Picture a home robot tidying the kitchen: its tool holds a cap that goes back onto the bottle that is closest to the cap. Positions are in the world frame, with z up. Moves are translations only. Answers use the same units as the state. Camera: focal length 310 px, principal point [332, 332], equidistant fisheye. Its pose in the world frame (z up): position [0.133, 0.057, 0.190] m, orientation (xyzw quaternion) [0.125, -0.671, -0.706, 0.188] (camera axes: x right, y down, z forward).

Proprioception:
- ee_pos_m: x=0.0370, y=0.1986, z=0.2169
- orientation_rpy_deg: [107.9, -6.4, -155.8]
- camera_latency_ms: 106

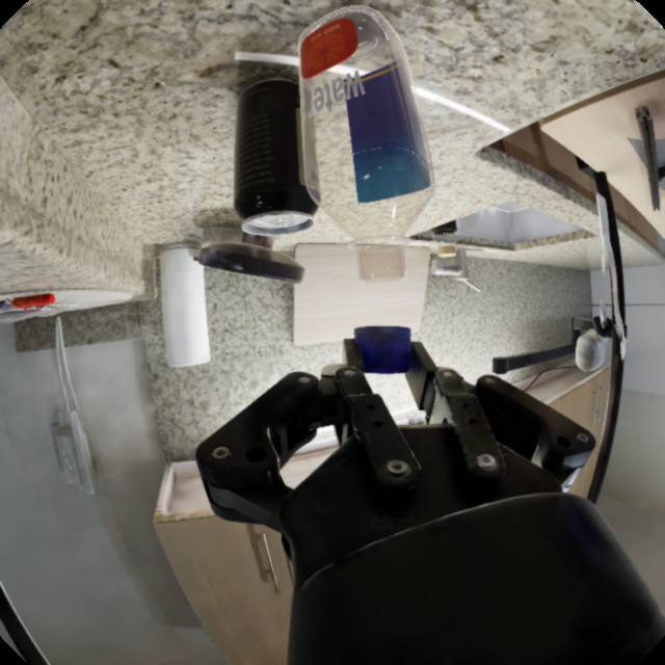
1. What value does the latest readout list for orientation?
[107.9, -6.4, -155.8]
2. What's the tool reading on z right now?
0.2169
